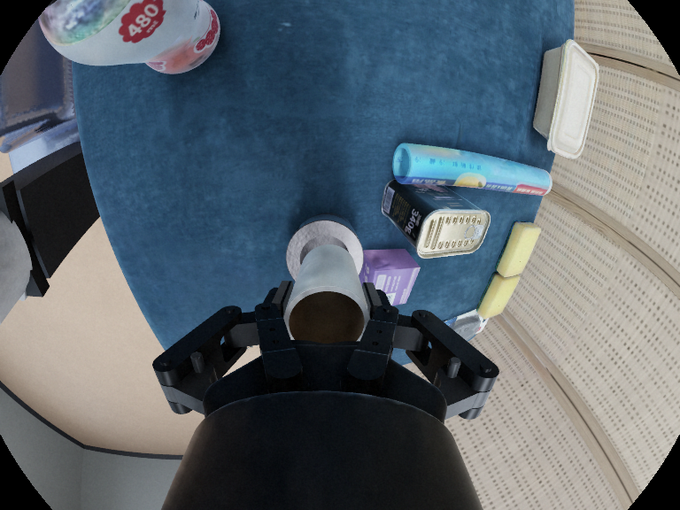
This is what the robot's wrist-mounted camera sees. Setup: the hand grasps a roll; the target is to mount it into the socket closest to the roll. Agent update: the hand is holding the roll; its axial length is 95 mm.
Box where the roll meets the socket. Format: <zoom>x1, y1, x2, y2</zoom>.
<zoom>240, 220, 420, 400</zoom>
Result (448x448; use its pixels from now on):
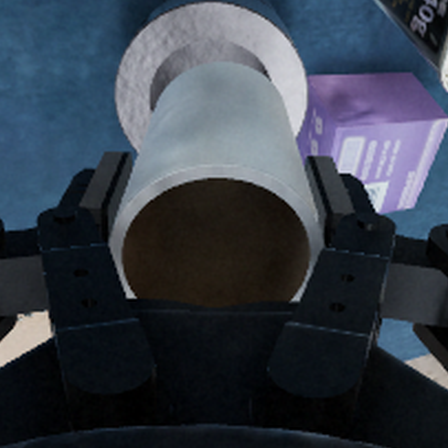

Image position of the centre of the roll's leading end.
(219, 124)

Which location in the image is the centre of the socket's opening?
(211, 97)

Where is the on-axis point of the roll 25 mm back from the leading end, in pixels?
(219, 149)

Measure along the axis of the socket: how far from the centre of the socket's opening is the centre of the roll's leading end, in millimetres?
Can't tell exactly at this size: about 16 to 44 mm. A closer look would settle it.

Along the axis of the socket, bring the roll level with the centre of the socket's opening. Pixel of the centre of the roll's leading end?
(220, 94)

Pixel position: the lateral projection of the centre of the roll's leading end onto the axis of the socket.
(208, 128)

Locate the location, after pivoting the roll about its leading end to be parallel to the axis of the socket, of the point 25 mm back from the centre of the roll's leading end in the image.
(219, 150)

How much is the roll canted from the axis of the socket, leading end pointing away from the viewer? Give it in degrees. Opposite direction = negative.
1

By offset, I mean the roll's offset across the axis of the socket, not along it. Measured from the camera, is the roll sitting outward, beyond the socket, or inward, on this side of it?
Inward

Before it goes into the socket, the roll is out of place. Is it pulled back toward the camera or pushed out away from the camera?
Pulled back
